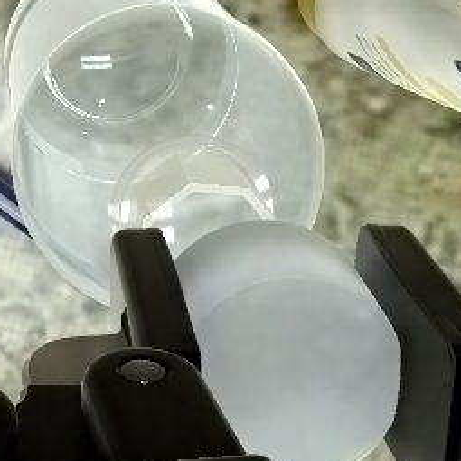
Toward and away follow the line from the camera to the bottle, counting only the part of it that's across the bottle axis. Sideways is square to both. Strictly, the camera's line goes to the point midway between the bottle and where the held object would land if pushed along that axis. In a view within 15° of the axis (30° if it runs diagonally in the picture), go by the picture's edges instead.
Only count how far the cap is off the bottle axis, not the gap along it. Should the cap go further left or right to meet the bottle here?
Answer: left
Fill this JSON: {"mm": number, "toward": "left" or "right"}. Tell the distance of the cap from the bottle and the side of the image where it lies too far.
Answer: {"mm": 2.1, "toward": "right"}
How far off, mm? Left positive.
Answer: -2.1 mm
